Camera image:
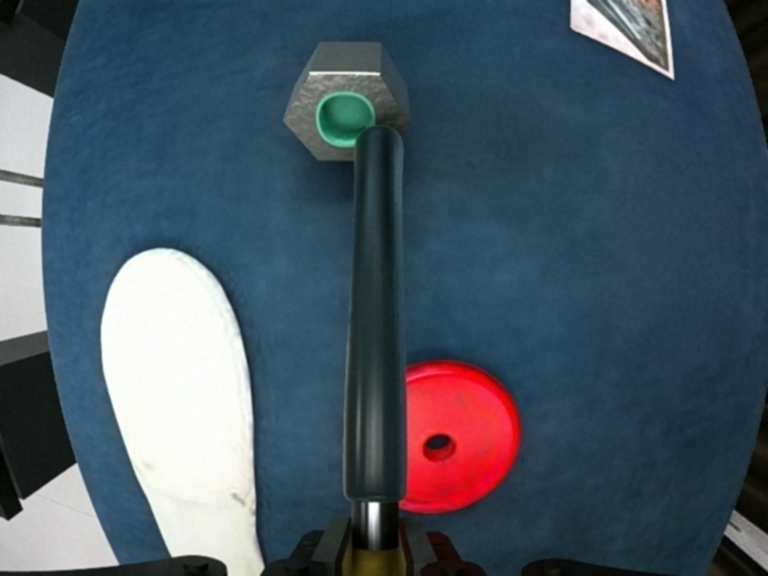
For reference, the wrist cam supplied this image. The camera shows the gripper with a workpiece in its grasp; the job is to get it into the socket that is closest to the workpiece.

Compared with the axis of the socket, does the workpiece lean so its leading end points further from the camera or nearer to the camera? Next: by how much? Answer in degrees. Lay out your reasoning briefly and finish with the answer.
If it were straight, the workpiece would be seen about 39° from end-on
It's seen about 41° from end-on
Its back end leans 41 - 39 = 2° further from the camera, so its leading end points nearer to the camera
So: nearer, 2°

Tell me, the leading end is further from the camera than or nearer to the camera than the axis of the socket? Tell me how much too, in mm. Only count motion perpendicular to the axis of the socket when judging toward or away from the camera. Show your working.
Leading end at (378, 144), socket at (345, 120)
Gap along the axis ≈ 4.3 mm
Pushed straight in, it lands at (379, 137)
Its miss has a component of 15.0 px further from the camera
Scale that way ≈ 1.86 px/mm
Offset = 15.0 / 1.86 = 8.1 mm
So: further, 8.1 mm
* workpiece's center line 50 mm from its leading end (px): (377, 241)
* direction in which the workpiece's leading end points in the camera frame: [0.00, -0.89, 0.46]
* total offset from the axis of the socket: 16.6 mm
